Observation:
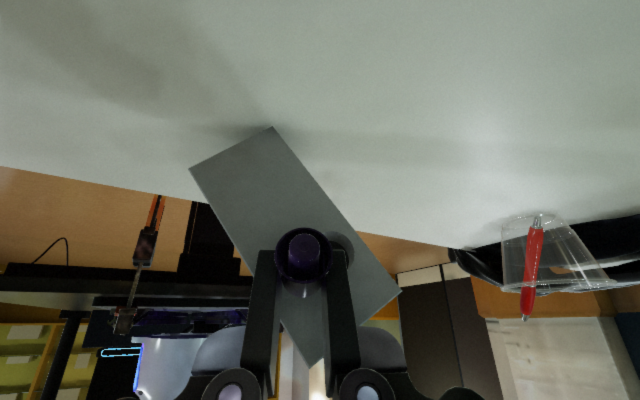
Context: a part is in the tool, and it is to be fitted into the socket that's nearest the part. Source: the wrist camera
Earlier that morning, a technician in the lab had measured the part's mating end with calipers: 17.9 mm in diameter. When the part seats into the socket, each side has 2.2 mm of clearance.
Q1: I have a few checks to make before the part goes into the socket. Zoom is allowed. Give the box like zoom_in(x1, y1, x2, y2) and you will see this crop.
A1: zoom_in(200, 170, 400, 370)
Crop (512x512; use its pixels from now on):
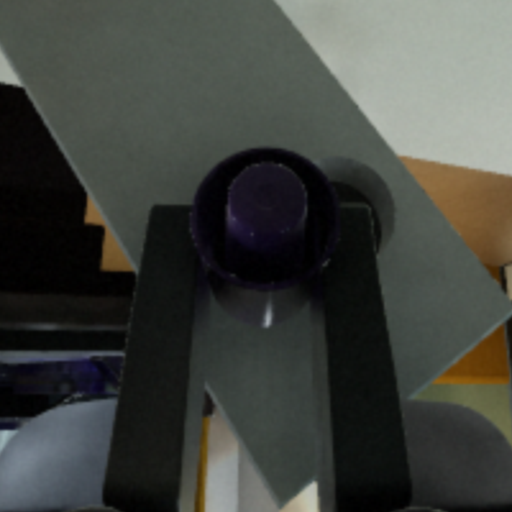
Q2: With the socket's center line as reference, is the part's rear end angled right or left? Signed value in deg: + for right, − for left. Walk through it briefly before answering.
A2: Leading end at (263, 271)
20 mm back along its center line: (265, 225)
If it were straight, that would be at (264, 246)
The difference has a component of 1.4 px right
At about 7.93 px/mm, that's 1.4 / 7.93 = 0.2 mm
Its rear end leans asin(0.2 / 20) = 1° that way, so its leading end points left
=> 1
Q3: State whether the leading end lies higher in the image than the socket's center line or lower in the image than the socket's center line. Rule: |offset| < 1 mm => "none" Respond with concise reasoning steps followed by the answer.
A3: Leading end at (263, 271), socket at (338, 211)
Gap along the axis ≈ 24.6 mm
Pushed straight in, it lands at (262, 292)
Its miss has a component of 81.7 px down in the image
Scale that way ≈ 5.38 px/mm
Offset = 81.7 / 5.38 = 15.2 mm
=> lower
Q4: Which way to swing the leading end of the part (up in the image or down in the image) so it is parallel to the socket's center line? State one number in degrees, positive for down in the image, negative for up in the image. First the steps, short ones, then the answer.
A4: Leading end at (263, 271)
20 mm back along its center line: (265, 225)
If it were straight, that would be at (264, 246)
The difference has a component of 21.8 px up in the image
At about 7.97 px/mm, that's 21.8 / 7.97 = 2.7 mm
Its rear end leans asin(2.7 / 20) = 8° that way, so its leading end points down in the image
=> -8
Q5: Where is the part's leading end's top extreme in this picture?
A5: (264, 220)
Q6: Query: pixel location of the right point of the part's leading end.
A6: (316, 272)
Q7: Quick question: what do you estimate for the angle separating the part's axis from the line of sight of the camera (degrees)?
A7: 17
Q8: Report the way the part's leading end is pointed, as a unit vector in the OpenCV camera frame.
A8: [-0.07, 0.53, 0.84]
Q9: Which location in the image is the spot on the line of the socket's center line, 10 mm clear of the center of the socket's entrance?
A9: (344, 198)
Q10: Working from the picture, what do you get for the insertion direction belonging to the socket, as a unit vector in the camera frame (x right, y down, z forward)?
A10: [-0.06, 0.41, 0.91]
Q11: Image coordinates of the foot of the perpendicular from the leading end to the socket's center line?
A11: (354, 176)
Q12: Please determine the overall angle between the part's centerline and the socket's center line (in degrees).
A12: 8
